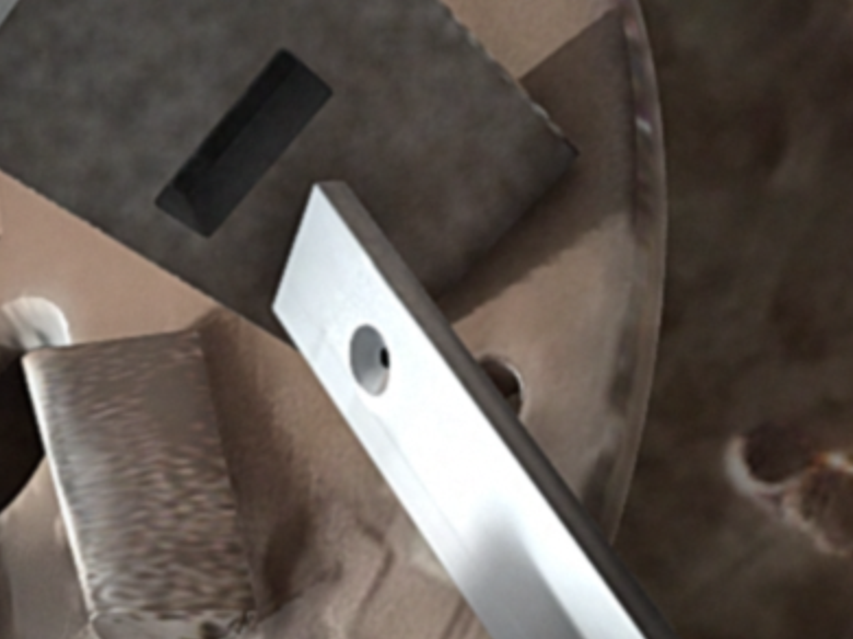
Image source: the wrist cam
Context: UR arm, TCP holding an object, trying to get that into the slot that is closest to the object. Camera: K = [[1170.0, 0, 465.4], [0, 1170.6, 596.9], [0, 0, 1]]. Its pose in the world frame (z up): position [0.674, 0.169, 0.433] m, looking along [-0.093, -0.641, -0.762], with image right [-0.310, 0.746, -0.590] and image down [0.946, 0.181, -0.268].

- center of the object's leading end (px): (305, 246)
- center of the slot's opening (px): (243, 147)
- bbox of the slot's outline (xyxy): [151, 44, 335, 240]
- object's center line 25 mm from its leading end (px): (399, 380)
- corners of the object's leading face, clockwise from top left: (314, 179), (344, 178), (298, 305), (270, 308)
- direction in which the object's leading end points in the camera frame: [-0.52, -0.78, 0.34]
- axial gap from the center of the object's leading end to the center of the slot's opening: 12 mm
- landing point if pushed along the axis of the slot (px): (277, 196)
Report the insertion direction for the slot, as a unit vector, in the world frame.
[-0.62, -0.79, 0.00]
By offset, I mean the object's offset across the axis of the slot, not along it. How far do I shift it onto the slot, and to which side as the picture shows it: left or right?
1 mm to the left
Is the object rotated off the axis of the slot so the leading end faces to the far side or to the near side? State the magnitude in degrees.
14.4° to the near side
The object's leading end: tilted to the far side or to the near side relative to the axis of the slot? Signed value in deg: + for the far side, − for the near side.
-14.4
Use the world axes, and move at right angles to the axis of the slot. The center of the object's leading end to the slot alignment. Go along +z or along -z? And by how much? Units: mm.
9 mm +z
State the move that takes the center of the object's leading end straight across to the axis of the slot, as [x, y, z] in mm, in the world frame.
[-2.0, 1.6, 8.8]
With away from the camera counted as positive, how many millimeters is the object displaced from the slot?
9 mm
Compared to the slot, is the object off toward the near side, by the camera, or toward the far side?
Toward the far side, 9 mm.
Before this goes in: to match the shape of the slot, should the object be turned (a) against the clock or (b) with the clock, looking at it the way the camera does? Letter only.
b
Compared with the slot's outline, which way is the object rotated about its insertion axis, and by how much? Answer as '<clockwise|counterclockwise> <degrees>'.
counterclockwise 30.2
